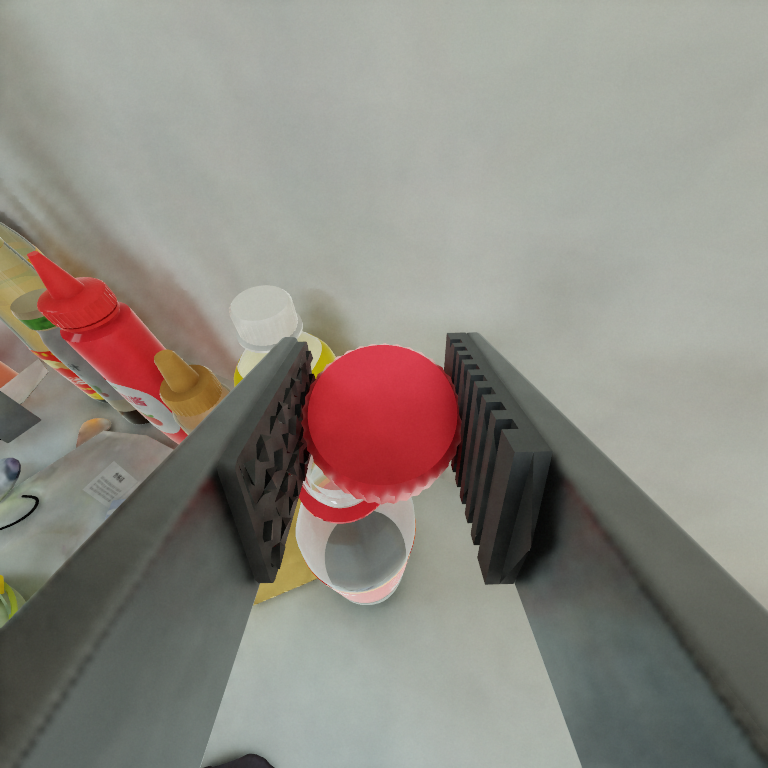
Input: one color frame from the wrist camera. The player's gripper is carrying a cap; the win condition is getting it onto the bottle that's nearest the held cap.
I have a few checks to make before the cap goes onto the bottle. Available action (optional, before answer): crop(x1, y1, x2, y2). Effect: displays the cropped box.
crop(220, 320, 540, 640)
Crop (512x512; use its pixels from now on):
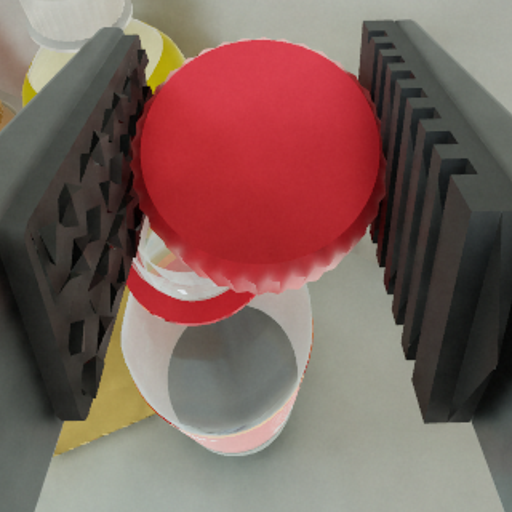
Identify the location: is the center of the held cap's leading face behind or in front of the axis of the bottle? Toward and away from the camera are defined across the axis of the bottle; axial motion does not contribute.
In front
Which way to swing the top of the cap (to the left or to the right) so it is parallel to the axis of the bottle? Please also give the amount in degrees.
3 degrees right
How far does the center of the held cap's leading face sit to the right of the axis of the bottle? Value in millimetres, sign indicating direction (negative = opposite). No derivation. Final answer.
12
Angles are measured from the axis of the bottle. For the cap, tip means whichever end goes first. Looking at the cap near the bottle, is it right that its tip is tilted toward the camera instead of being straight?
No
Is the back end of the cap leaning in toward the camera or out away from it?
toward
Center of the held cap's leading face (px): (261, 182)
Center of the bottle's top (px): (189, 212)
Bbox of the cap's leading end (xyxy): [155, 88, 368, 295]
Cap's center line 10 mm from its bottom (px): (260, 159)
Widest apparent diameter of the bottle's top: 140 px
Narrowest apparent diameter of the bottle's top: 123 px
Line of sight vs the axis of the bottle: 26 degrees
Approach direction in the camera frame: [0.00, 0.61, 0.80]
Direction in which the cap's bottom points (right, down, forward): [0.01, 0.44, 0.90]
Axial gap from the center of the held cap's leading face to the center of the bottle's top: 23 mm
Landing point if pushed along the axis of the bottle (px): (262, 243)
